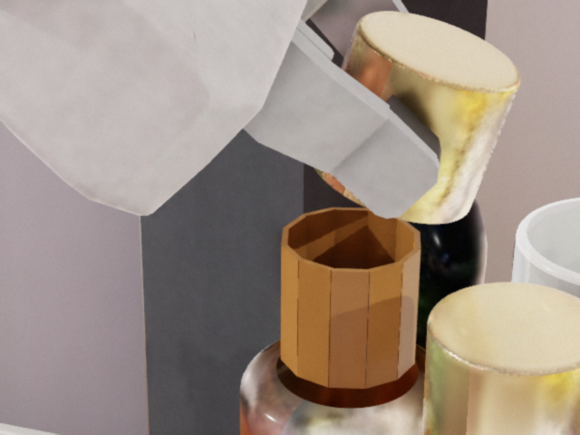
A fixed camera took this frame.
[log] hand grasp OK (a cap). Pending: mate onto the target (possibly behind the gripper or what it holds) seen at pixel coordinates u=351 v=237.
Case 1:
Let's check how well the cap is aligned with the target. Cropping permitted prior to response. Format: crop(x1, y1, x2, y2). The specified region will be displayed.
crop(220, 0, 580, 360)
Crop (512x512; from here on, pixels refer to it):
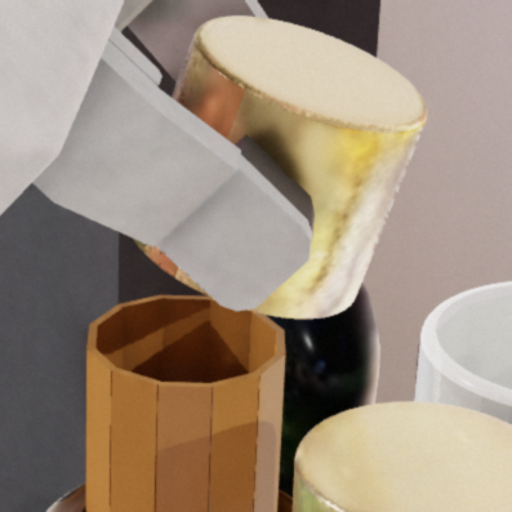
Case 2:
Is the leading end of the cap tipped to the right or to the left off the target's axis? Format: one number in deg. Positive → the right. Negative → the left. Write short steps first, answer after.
Leading end at [242, 254]
30 mm back along its center line: [303, 93]
If it were straight, that would be at [249, 83]
The difference has a component of 54.6 px to the right
At about 6.3 px/mm, that's 54.6 / 6.3 = 8.7 mm
Its back end leans asin(8.7 / 30) = 17° that way, so its leading end points to the left
So: -17
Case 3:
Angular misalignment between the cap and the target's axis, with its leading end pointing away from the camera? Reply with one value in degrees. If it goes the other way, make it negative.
1
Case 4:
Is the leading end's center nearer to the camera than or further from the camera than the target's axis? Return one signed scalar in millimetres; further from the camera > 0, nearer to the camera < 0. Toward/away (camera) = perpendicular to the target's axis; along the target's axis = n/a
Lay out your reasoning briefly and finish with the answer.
Leading end at [242, 254], target at [186, 338]
Gap along the axis ≈ 16.2 mm
Pushed straight on, it lands at [238, 341]
Its miss has a component of 1.8 px nearer to the camera
Scale that way ≈ 2.69 px/mm
Offset = 1.8 / 2.69 = 0.7 mm
So: -0.7
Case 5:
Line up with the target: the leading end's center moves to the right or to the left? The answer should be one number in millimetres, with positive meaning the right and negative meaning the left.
-8.8
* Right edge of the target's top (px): [288, 341]
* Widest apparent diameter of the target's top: 200 px
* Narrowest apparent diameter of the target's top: 90 px
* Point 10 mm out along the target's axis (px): [187, 284]
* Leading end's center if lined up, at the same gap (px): [188, 251]
